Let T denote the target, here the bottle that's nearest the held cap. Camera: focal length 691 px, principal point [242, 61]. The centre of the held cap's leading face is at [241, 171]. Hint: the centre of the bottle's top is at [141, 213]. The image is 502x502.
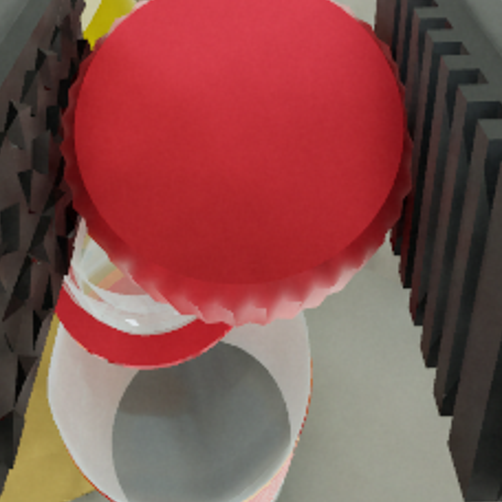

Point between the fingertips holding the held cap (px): [238, 62]
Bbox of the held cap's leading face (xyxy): [94, 42, 388, 327]
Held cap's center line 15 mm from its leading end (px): [238, 119]
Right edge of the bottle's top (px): [234, 197]
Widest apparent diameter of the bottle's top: 192 px
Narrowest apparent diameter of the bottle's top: 170 px
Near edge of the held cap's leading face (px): [271, 325]
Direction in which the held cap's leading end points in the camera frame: [0.01, 0.44, 0.90]
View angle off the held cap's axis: 17°
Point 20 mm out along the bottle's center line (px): [120, 136]
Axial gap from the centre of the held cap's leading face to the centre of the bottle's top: 22.8 mm
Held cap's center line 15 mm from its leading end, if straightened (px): [240, 88]
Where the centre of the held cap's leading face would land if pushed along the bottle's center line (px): [241, 255]
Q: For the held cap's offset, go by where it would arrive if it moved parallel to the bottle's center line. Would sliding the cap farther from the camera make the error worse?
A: No
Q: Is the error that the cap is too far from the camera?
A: No
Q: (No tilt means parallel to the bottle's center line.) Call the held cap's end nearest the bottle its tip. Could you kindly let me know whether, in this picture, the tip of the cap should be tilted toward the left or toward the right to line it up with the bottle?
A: The tip should be tilted toward the left.
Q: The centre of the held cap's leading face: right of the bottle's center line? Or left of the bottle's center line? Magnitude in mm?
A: Right, 12.2 mm
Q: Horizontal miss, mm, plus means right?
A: 12.2 mm
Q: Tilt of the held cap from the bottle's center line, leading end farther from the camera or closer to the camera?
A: Farther
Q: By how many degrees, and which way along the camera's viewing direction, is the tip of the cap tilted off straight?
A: 11° away from the camera
